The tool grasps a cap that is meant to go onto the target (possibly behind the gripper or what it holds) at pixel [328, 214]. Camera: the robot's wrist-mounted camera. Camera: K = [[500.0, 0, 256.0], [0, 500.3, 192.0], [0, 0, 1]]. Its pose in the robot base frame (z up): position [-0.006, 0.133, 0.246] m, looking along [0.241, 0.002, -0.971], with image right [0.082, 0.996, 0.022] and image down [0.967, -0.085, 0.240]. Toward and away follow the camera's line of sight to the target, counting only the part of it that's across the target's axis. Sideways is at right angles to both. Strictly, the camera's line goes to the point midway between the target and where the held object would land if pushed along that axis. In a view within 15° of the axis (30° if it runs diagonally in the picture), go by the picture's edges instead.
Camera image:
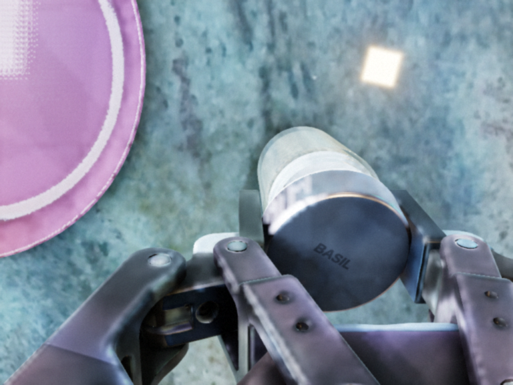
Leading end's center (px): (329, 230)
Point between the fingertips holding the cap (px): (320, 214)
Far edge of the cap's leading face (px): (356, 276)
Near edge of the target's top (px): (300, 164)
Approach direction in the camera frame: [-0.02, -0.24, 0.97]
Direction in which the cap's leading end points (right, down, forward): [-0.09, -0.51, 0.85]
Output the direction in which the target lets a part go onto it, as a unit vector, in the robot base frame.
[0.00, 0.00, -1.00]
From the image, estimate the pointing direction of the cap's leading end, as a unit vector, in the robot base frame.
[-0.30, -0.04, -0.95]
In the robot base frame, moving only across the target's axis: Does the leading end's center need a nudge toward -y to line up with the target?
No
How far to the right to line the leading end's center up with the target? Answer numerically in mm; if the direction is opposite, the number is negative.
2
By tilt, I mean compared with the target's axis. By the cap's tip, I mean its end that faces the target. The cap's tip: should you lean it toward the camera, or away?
away
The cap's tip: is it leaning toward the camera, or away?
toward
